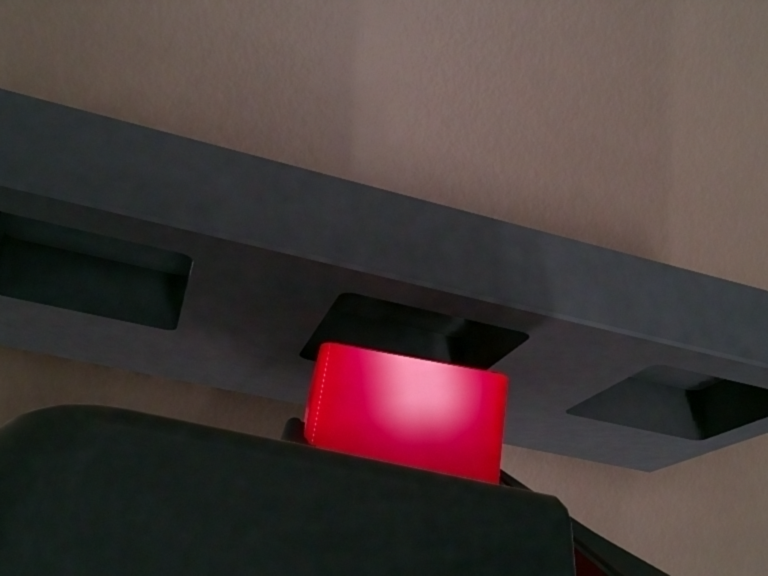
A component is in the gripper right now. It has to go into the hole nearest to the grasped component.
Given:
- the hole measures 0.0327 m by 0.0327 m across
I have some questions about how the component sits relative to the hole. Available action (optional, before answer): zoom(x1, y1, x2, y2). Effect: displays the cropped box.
zoom(260, 120, 670, 530)
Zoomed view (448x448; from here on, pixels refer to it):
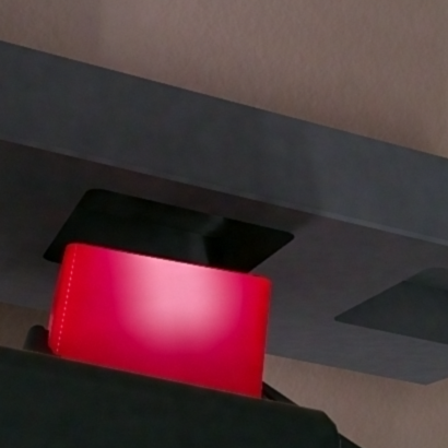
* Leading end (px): (154, 287)
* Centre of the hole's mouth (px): (160, 247)
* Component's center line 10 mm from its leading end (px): (145, 349)
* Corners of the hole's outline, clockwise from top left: (89, 186), (299, 234), (216, 296), (40, 259)
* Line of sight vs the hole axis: 68°
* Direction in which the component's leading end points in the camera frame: [0.14, -0.91, 0.39]
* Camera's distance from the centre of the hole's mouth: 14.7 cm
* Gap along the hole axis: 6.8 mm
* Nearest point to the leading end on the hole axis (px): (156, 287)
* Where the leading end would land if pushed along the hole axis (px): (158, 247)

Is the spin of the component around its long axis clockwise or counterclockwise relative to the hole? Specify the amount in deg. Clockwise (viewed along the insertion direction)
9° counterclockwise

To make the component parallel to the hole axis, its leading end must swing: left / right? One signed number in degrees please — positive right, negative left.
-2

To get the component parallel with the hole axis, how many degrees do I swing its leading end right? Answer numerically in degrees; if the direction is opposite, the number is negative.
-2

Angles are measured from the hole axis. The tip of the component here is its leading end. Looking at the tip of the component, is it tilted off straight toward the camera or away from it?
Toward

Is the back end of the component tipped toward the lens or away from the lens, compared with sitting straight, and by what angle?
Away from the lens, 3°

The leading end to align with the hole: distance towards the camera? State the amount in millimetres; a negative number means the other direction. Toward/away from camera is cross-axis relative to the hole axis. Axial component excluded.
0.0
